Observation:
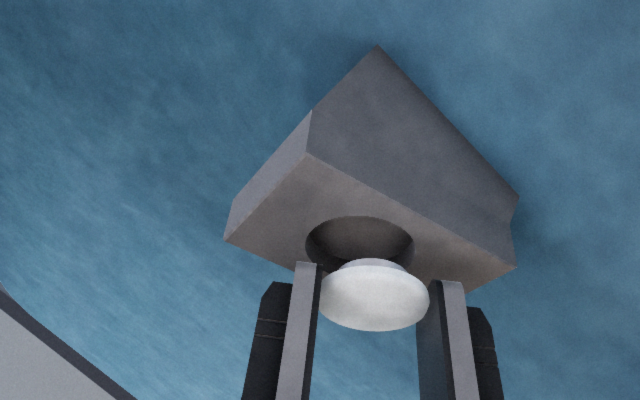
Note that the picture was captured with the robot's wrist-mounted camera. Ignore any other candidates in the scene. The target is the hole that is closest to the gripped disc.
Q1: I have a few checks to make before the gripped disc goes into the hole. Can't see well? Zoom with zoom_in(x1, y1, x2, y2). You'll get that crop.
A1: zoom_in(260, 140, 480, 360)
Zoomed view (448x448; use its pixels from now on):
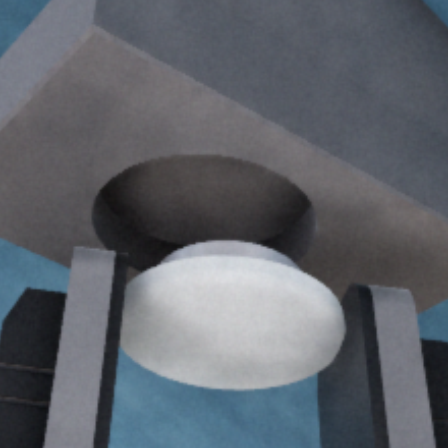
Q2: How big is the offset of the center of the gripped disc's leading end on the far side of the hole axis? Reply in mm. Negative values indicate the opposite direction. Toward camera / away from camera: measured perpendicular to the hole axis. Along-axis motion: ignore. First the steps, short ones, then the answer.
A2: Leading end at [229, 281], hole at [203, 225]
Gap along the axis ≈ 9.7 mm
Pushed straight in, it lands at [231, 220]
Its miss has a component of 6.0 px to the near side
Scale that way ≈ 4.27 px/mm
Offset = 6.0 / 4.27 = 1.4 mm
So: -1.4
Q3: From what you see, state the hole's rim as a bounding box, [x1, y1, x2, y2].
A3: [92, 154, 317, 286]
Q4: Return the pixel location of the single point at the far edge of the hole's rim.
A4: [201, 285]
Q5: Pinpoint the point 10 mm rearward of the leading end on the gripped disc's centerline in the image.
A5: [227, 351]
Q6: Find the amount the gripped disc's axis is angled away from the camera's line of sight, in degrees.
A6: 59 degrees
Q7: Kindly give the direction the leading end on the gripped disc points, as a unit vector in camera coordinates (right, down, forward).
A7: [0.09, -0.77, 0.63]
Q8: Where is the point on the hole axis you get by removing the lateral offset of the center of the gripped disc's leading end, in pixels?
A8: [200, 285]
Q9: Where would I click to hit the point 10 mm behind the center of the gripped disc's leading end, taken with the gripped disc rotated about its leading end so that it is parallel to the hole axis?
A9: [226, 350]
